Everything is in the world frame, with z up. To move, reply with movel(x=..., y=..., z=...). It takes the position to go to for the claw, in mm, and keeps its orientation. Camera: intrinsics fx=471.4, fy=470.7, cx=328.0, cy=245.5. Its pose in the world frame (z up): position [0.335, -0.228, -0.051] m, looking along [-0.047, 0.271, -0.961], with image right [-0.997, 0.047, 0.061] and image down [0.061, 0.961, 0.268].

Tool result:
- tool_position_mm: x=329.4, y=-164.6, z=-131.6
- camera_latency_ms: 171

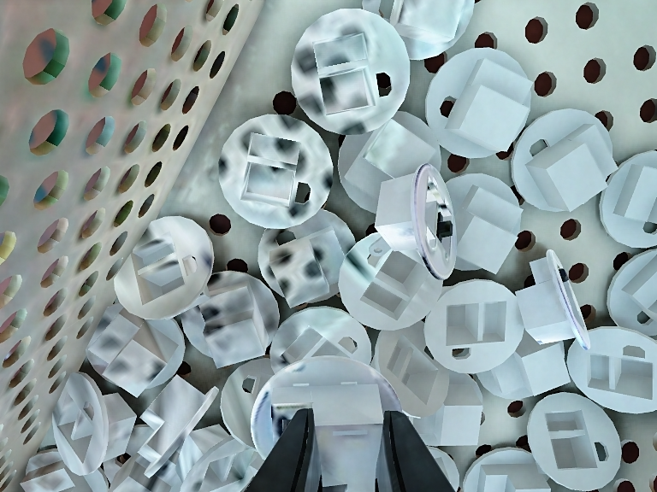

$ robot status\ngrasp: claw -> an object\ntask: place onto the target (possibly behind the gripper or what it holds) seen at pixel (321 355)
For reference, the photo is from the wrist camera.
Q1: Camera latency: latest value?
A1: 171 ms
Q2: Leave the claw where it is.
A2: movel(x=329.4, y=-164.6, z=-131.6)
